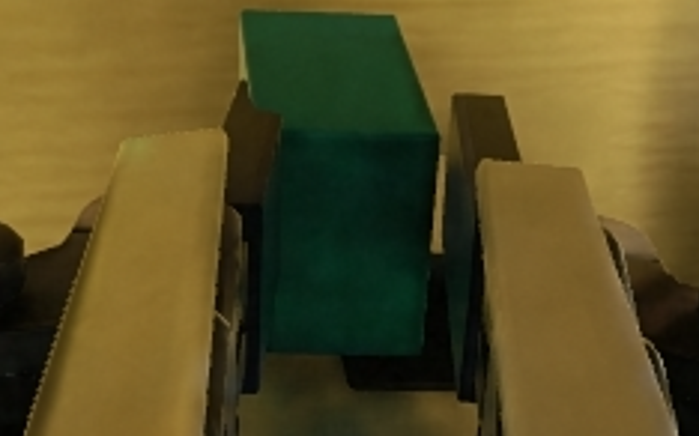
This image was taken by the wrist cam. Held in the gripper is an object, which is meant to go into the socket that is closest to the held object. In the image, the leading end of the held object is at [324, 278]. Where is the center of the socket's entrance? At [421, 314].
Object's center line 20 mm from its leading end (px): [324, 162]
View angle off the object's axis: 49 degrees
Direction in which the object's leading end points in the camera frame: [-0.04, 0.87, 0.49]
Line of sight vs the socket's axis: 57 degrees
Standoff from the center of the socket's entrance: 5.4 mm
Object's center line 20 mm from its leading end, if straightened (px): [327, 149]
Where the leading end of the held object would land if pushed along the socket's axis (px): [324, 312]
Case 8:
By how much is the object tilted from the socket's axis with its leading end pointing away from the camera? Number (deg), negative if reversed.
10
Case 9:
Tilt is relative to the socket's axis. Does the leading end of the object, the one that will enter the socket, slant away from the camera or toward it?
away
